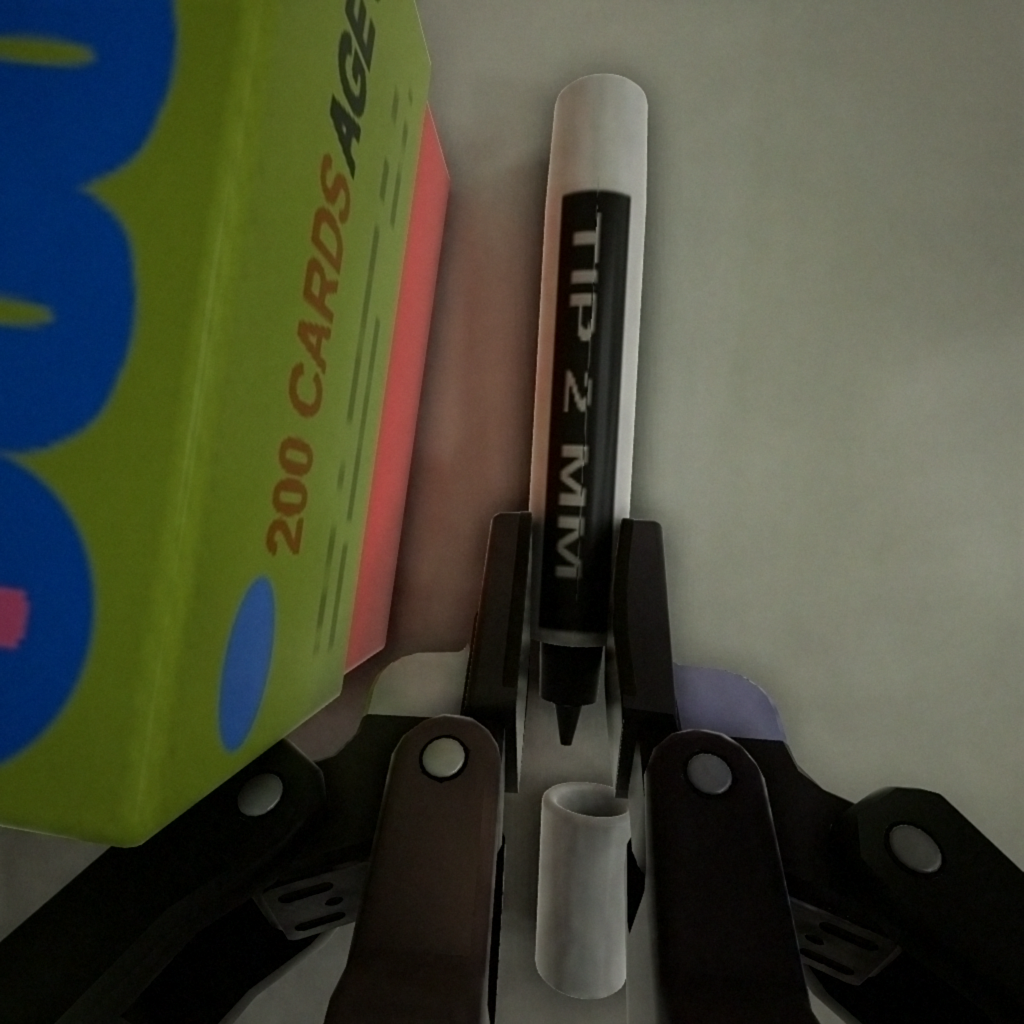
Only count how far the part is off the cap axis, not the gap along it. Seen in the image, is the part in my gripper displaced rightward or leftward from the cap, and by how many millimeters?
Leftward, 5 mm
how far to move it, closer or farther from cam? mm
closer, 1 mm
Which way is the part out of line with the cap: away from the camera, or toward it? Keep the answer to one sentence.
It is out of line away from the camera.
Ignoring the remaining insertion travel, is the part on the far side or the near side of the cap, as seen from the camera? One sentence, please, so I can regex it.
It is on the far side.
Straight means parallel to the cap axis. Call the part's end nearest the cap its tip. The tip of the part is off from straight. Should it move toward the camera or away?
toward
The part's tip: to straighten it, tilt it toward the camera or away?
Toward, by 2°.
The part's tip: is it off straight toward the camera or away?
Away, by 2°.
